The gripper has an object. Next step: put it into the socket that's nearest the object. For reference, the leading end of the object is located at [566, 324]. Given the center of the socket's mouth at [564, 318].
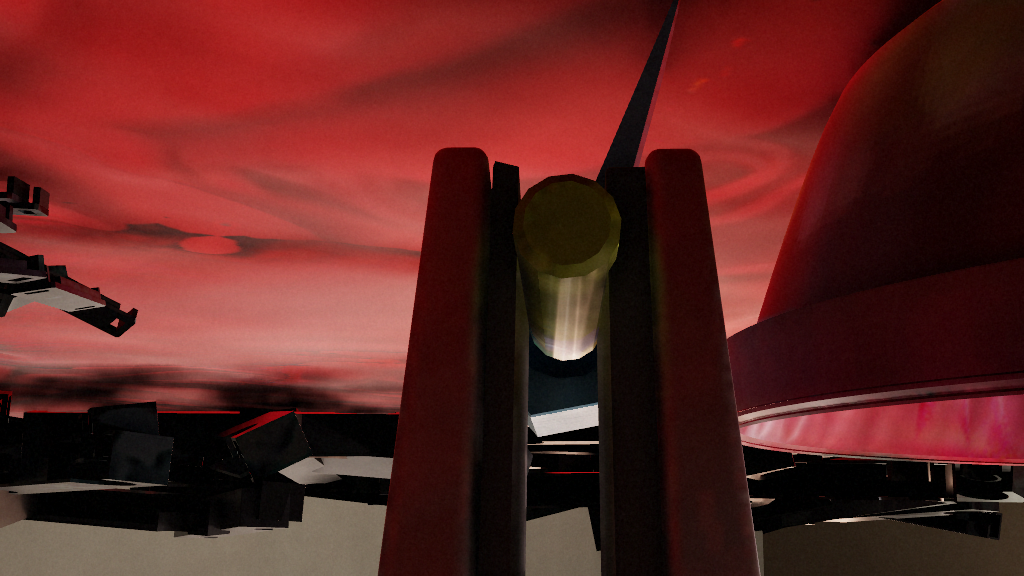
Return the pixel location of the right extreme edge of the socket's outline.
[625, 318]
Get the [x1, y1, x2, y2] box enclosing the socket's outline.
[506, 259, 623, 378]
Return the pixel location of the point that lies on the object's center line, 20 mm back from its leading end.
[566, 279]
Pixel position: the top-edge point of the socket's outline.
[564, 259]
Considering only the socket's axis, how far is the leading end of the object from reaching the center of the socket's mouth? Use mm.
Hard to tell when looking along the axis: roughly 0 to 12 mm. A look from the side would settle it.
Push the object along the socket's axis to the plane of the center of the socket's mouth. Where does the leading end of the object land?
[566, 335]
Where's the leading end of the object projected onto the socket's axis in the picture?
[564, 306]
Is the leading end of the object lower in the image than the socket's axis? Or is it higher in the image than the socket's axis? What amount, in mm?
2 mm lower
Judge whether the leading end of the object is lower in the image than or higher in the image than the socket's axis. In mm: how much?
2 mm lower
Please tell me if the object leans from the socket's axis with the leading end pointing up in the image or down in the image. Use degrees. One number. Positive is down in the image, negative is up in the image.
1.5
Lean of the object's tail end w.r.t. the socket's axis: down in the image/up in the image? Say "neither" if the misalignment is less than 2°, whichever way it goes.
neither
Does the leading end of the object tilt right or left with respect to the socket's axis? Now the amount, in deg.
0.0°
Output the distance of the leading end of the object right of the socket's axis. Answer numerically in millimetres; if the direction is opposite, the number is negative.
0
